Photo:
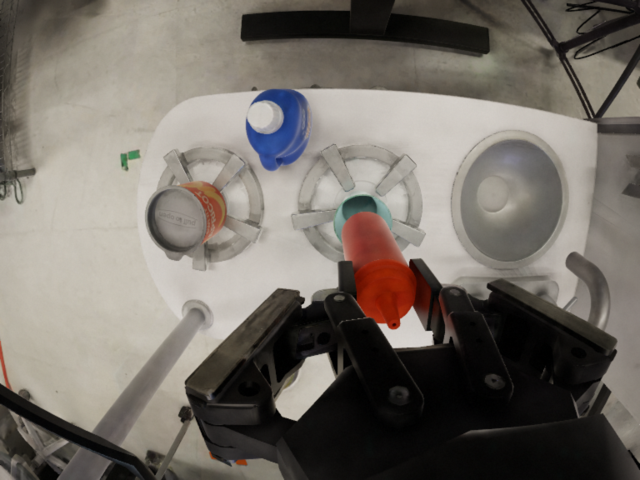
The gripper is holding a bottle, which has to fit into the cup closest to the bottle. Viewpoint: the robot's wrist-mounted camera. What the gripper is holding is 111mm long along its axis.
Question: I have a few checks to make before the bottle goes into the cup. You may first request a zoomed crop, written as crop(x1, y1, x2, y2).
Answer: crop(270, 140, 450, 320)
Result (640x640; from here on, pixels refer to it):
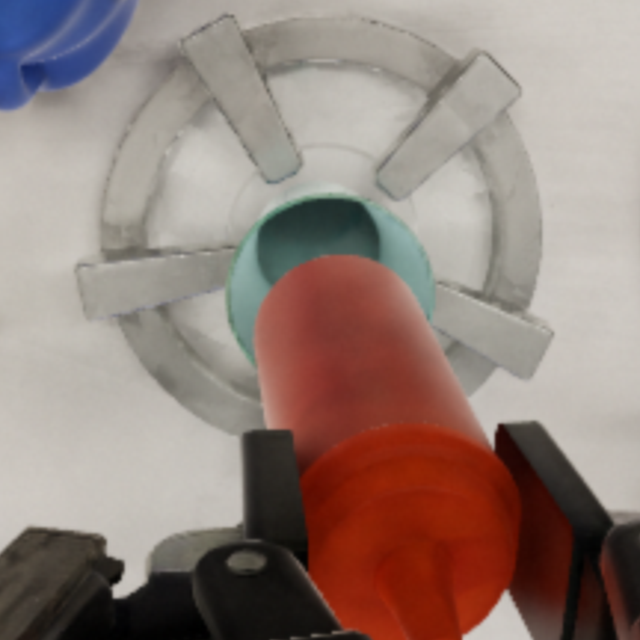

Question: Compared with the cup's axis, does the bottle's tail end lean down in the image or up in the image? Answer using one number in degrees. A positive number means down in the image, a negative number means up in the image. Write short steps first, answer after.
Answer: Leading end at (338, 334)
50 mm back along its center line: (372, 439)
If it were straight, that would be at (358, 410)
The difference has a component of 28.8 px down in the image
At about 5.76 px/mm, that's 28.8 / 5.76 = 5.0 mm
Its tail end leans asin(5.0 / 50) = 6° that way, so its leading end points up in the image
So: 6

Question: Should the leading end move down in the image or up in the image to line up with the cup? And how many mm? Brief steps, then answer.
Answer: Leading end at (338, 334), cup at (330, 297)
Gap along the axis ≈ 34.4 mm
Pushed straight in, it lands at (328, 297)
Its miss has a component of 0.5 px down in the image
Scale that way ≈ 4.19 px/mm
Offset = 0.5 / 4.19 = 0.1 mm
So: Up, 0.1 mm

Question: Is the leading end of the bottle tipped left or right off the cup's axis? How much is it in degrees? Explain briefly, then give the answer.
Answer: Leading end at (338, 334)
50 mm back along its center line: (372, 439)
If it were straight, that would be at (358, 410)
The difference has a component of 15.6 px right
At about 6.03 px/mm, that's 15.6 / 6.03 = 2.6 mm
Its tail end leans asin(2.6 / 50) = 3° that way, so its leading end points left
So: Left, 3°

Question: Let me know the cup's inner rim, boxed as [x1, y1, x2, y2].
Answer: [230, 198, 429, 392]

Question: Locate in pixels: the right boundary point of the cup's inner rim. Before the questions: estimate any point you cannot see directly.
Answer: (430, 299)

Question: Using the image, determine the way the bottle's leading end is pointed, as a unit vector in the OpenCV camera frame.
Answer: [0.01, -0.36, 0.93]

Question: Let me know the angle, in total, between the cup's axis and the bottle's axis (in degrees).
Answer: 6°
